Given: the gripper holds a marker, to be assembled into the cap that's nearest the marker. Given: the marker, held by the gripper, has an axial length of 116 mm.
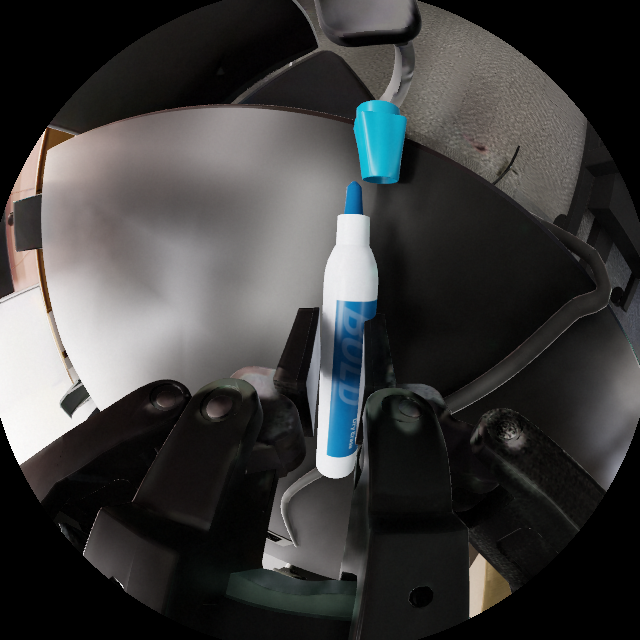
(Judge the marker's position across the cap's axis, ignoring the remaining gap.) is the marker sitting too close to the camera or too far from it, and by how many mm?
too close to the camera, 4.6 mm
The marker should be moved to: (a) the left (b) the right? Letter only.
b
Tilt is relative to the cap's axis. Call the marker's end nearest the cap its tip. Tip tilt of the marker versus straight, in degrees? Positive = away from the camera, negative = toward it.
+7°
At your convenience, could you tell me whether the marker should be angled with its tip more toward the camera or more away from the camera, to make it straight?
Toward
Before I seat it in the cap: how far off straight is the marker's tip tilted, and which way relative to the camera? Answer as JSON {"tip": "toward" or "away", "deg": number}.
{"tip": "away", "deg": 7}
